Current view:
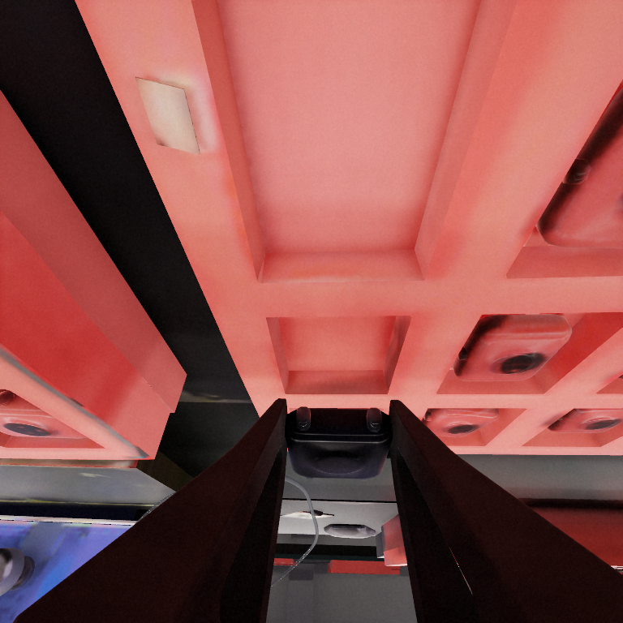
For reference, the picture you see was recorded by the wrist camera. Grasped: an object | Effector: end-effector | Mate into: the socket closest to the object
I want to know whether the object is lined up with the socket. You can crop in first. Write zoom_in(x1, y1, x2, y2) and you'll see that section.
zoom_in(210, 210, 490, 490)
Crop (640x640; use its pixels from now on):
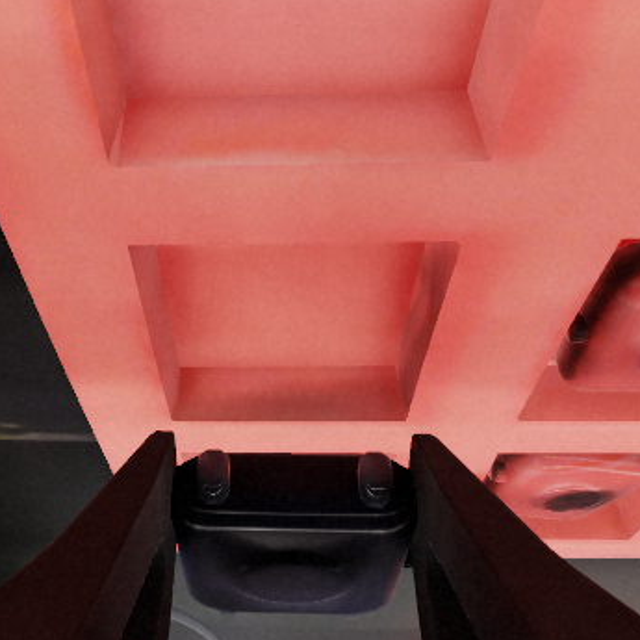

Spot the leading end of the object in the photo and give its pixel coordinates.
(290, 514)

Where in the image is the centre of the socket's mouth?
(289, 347)

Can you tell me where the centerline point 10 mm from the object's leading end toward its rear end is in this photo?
(291, 580)

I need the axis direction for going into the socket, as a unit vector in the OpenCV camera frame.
[0.02, -0.78, 0.63]

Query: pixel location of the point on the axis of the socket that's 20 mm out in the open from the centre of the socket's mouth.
(292, 458)

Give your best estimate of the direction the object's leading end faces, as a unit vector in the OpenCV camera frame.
[0.04, -0.72, 0.70]

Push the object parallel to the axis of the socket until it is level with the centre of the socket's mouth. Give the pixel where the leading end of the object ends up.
(286, 358)

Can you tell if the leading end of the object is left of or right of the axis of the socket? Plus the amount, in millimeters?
left, 1 mm

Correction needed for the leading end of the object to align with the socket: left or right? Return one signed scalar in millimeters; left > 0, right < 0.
-1

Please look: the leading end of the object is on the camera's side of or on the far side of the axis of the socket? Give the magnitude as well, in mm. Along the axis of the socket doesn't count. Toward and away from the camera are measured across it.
far side, 4 mm

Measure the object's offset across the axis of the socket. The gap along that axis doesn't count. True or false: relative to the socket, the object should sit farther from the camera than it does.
False

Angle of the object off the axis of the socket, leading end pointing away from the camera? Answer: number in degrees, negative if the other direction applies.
6

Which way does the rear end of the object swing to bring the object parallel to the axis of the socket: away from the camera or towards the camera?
away
